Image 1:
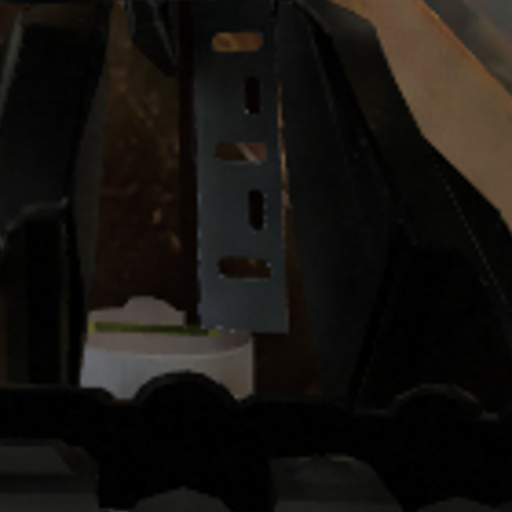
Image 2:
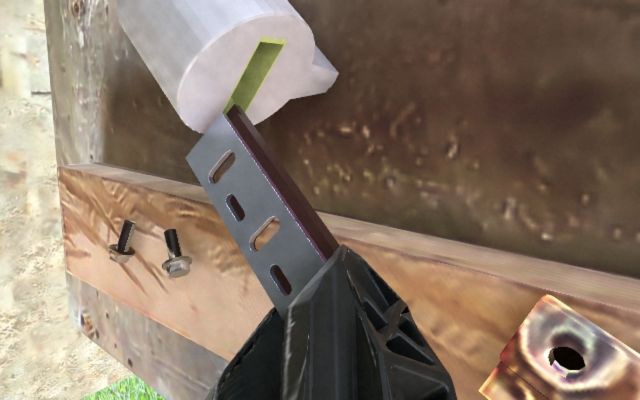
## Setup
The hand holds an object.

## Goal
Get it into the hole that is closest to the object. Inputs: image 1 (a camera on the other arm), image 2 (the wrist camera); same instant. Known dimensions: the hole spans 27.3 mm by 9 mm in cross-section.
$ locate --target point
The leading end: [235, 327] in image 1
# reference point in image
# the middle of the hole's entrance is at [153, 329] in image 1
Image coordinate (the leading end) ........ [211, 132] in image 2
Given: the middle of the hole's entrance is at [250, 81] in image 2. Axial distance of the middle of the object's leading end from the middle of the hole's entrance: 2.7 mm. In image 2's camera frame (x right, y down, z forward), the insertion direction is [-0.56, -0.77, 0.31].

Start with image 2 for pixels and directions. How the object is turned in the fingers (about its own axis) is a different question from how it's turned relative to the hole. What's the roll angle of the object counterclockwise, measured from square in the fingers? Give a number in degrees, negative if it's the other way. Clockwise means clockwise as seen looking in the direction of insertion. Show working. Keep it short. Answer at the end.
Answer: Across its leading end, its midline runs from [190, 159] to [234, 104]
Square in the fingers, that would run from [193, 159] to [232, 103]
So it's rolled about 5° clockwise
Answer: -5
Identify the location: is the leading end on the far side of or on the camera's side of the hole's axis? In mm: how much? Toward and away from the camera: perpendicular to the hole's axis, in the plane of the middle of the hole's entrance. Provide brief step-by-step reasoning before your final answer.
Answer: Image 2: leading end at [211, 132], hole at [250, 81]
Image 1: leading end at [235, 327], hole at [153, 329]
Let g be the gap along the axis, d the offset away from image 2's camera, and s the offset to the right in image 2
s ≈ -18.1 mm
In image 2 it looks 5.0 mm out along the axis: 0.82 g + 0.57 d + 0.05 s = 5.0
In image 1 it looks 18.2 mm across the axis (right is positive): 0.61 d - 0.79 s = 18.2
Solving: g = 2.8 mm, d = 6.4 mm
Answer: Far side, 6.4 mm
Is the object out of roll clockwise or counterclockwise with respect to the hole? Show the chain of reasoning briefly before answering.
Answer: Across its leading end, its midline runs from [190, 159] to [234, 104]
Matched to the hole, that would run from [199, 159] to [225, 102]
So it's rolled about 16° clockwise
Answer: Clockwise
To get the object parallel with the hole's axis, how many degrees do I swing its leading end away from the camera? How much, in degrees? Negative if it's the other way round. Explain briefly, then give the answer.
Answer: If it were straight, the object would be seen about 58° from end-on
It's seen about 52° from end-on
Its tail end leans 58 - 52 = 6° towards the camera, so its leading end points away from the camera
Answer: -6
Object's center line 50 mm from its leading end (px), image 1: [228, 98]
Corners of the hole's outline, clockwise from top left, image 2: [260, 41], [283, 44], [243, 114], [220, 115]
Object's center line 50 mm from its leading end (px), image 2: [298, 264]
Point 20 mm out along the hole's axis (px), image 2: [287, 131]
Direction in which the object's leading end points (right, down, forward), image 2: [-0.54, -0.74, 0.40]
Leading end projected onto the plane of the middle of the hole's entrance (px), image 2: [207, 125]
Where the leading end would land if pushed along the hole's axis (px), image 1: [235, 340]
